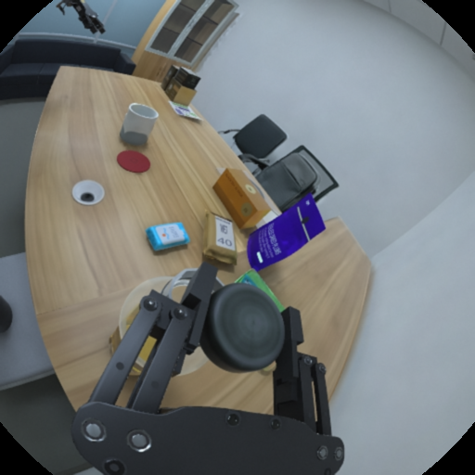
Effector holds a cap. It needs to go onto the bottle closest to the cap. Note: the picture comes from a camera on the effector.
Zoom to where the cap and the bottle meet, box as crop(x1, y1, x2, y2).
crop(120, 190, 360, 430)
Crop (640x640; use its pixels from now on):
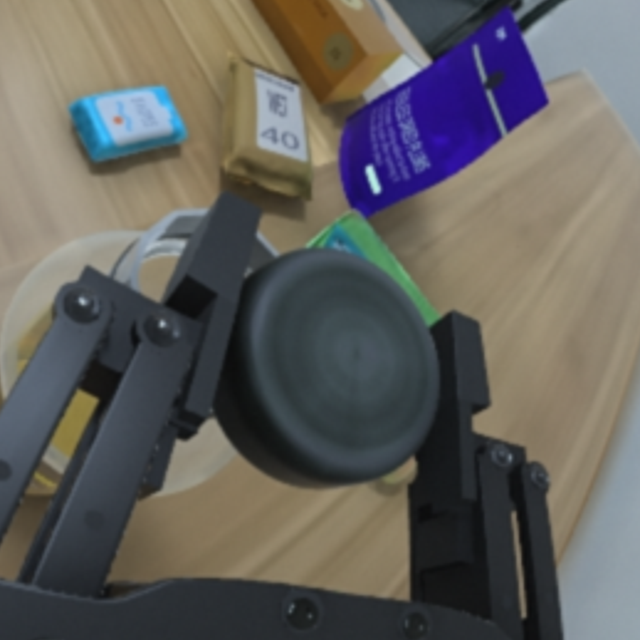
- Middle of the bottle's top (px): (220, 290)
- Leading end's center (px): (312, 373)
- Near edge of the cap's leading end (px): (222, 434)
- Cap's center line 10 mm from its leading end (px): (345, 359)
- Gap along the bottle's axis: 8.7 mm
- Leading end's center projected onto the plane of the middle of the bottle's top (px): (285, 385)
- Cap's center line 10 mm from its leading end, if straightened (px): (347, 358)

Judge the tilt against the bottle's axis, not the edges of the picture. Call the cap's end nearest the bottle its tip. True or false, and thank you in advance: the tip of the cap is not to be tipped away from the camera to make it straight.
True

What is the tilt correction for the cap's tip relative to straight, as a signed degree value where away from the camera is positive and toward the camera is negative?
-2°
